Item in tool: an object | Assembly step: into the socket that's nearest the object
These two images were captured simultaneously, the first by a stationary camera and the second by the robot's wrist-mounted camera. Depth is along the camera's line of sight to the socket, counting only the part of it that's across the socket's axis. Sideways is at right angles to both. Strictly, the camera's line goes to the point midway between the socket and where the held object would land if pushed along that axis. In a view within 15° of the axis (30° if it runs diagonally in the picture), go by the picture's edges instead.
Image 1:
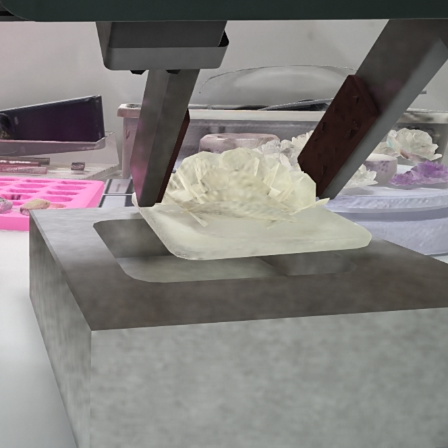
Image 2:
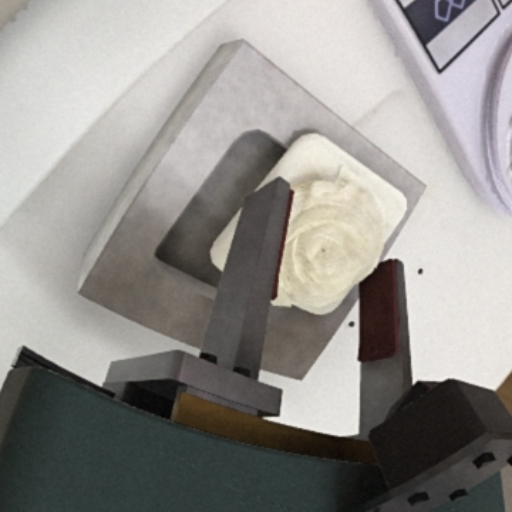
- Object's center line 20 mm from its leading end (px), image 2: (335, 250)
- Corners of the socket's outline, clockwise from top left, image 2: (244, 113), (367, 199), (284, 329), (144, 266)
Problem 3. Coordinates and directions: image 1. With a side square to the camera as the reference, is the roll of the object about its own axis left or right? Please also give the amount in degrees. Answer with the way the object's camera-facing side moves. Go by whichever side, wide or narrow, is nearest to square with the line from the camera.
Right, 26°
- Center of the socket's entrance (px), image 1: (204, 241)
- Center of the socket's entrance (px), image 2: (264, 234)
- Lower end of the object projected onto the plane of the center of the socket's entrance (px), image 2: (310, 225)
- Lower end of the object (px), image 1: (233, 219)
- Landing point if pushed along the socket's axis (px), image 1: (233, 230)
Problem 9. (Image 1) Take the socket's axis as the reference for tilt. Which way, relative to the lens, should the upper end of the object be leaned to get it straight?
Away from the lens
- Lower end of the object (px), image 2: (314, 229)
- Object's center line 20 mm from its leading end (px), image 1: (237, 161)
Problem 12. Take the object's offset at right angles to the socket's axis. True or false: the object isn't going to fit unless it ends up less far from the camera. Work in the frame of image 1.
True
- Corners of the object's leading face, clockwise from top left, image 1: (119, 198), (272, 189), (384, 248), (177, 263)
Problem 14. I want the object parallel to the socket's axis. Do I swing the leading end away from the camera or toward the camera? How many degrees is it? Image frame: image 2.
Toward, 1°
